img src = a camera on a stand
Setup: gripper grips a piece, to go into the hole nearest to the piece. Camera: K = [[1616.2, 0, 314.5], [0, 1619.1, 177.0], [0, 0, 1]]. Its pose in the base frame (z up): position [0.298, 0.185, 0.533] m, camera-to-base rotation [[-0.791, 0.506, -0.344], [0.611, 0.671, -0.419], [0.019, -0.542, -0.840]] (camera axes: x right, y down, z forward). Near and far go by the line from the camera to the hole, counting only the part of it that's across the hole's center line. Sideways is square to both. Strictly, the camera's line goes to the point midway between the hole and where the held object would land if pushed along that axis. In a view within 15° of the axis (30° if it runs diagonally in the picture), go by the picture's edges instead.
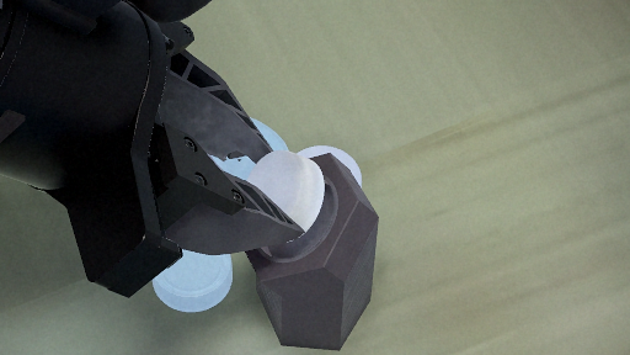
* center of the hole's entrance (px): [294, 215]
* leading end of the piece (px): [294, 200]
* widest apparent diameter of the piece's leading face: 88 px
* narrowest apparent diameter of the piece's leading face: 56 px
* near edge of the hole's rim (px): [322, 237]
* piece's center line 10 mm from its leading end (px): [274, 192]
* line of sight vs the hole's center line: 43°
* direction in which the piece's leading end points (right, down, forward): [0.71, 0.29, 0.64]
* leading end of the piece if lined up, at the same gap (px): [287, 210]
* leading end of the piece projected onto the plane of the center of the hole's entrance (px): [301, 206]

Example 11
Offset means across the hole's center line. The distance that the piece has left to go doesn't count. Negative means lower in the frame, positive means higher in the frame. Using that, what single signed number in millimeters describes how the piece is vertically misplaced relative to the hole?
+4.4 mm

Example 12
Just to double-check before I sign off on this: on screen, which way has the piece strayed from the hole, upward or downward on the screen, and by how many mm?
Upward, 4.4 mm

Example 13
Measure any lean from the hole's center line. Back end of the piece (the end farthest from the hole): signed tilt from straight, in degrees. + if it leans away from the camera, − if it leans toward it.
6°

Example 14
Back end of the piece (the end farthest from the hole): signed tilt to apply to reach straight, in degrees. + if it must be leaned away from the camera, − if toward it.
-6°

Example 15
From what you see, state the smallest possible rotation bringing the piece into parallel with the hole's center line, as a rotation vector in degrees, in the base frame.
[-5, -13, -2]

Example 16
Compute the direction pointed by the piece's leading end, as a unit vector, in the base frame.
[-0.63, 0.36, -0.69]

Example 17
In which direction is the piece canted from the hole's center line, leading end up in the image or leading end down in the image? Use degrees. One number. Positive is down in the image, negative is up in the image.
-13

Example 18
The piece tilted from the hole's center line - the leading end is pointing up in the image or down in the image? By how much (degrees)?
up, 13°
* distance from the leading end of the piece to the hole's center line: 4.4 mm
